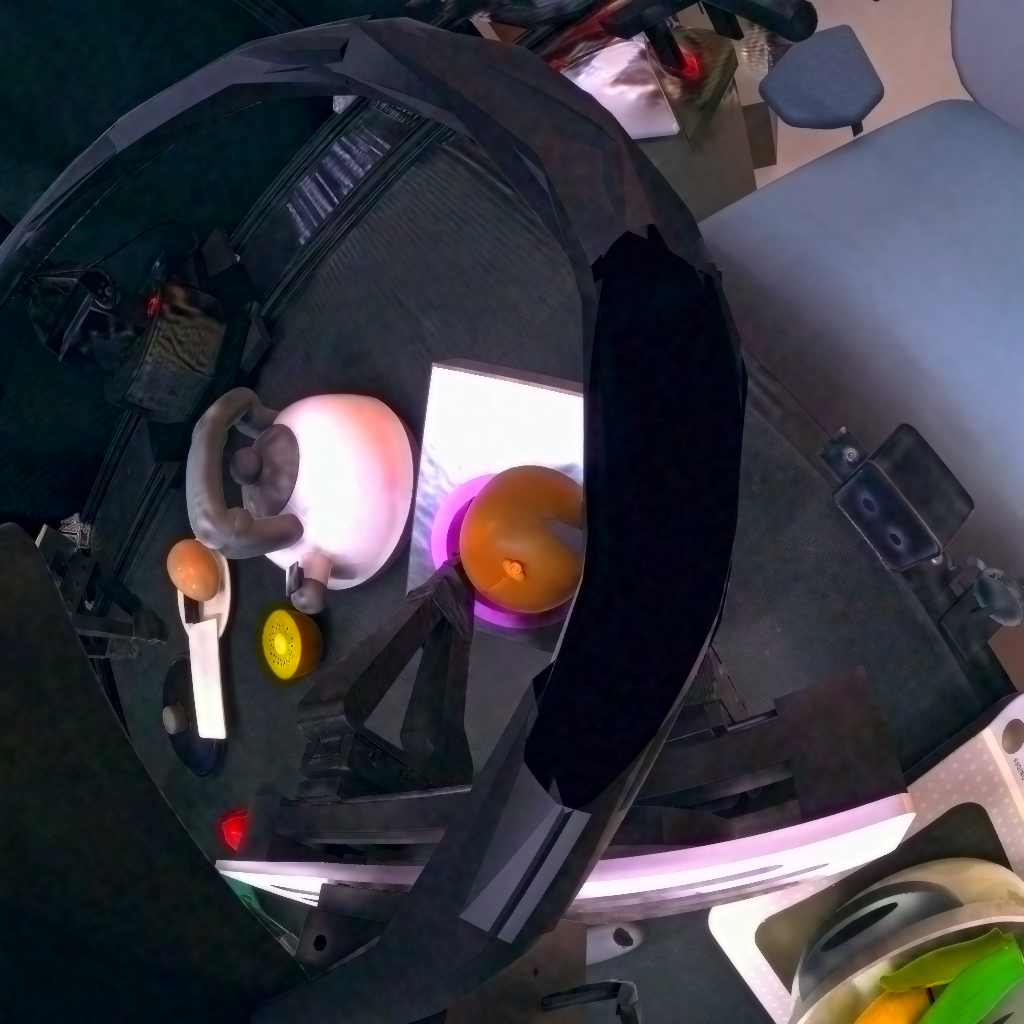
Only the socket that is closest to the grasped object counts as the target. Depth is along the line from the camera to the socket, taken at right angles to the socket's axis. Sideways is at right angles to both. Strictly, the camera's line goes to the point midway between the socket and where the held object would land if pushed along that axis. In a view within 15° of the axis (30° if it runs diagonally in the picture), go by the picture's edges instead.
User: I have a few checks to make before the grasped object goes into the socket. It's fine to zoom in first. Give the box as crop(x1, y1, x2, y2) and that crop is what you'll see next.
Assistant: crop(380, 330, 770, 720)
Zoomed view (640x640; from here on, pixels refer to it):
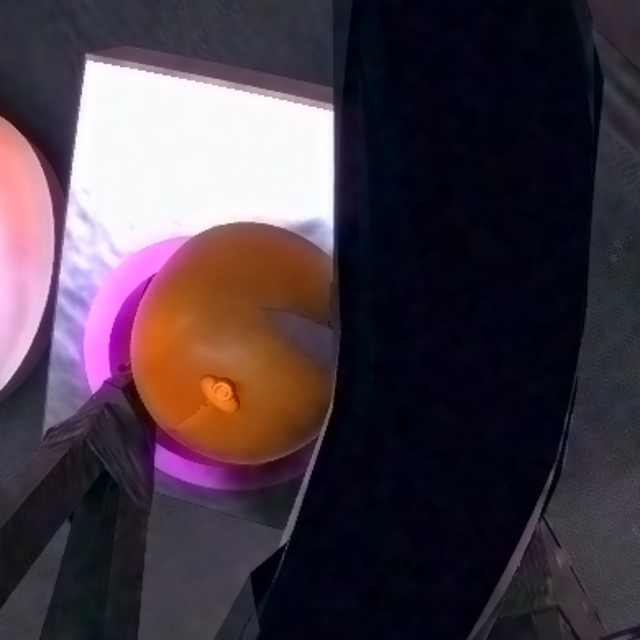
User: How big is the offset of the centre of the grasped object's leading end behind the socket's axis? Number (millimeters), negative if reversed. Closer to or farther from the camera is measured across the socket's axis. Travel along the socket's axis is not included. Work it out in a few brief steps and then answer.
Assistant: Leading end at x=258, y=325, socket at x=215, y=370
Gap along the axis ≈ 0.4 mm
Pushed straight in, it lands at x=259, y=325
Its miss has a component of 60.9 px toward the viewer
Scale that way ≈ 4.18 px/mm
Offset = 60.9 / 4.18 = 14.6 mm
Answer: -14.6
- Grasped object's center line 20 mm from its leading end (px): x=237, y=365
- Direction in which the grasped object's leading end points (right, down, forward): [0.25, -0.34, 0.91]
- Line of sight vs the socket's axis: 29°
